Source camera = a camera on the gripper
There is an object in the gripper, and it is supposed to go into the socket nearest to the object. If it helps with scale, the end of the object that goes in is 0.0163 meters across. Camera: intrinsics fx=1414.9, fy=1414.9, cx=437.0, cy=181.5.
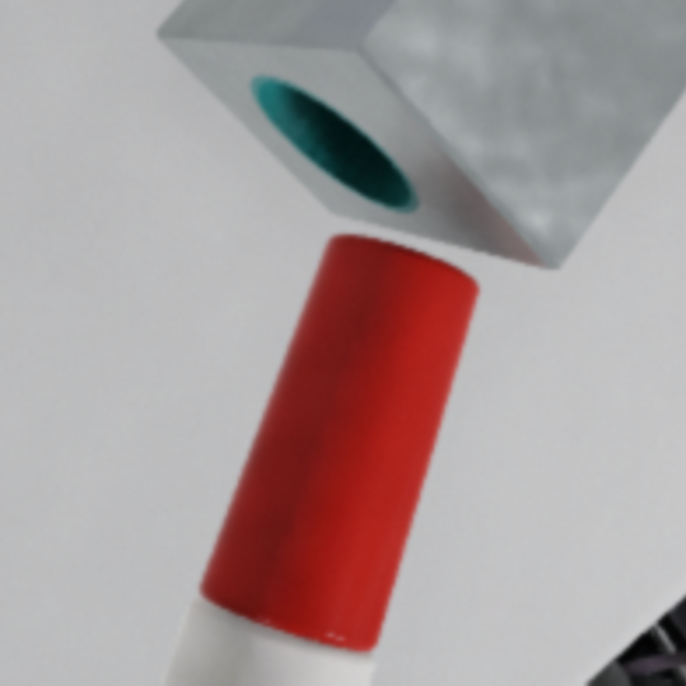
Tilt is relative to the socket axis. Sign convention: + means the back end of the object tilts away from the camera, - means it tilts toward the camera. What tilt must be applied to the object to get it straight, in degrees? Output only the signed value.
-2.8

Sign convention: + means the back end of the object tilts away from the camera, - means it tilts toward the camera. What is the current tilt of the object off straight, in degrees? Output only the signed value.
+2.8

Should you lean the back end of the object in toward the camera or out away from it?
toward

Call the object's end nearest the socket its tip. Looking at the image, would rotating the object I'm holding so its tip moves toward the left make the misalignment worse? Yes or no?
Yes

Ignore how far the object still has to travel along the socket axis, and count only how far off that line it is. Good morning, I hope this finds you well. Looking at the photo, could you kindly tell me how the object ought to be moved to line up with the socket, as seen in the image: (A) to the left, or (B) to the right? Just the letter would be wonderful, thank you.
A

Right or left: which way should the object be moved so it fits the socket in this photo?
left

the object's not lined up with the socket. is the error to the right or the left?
to the right
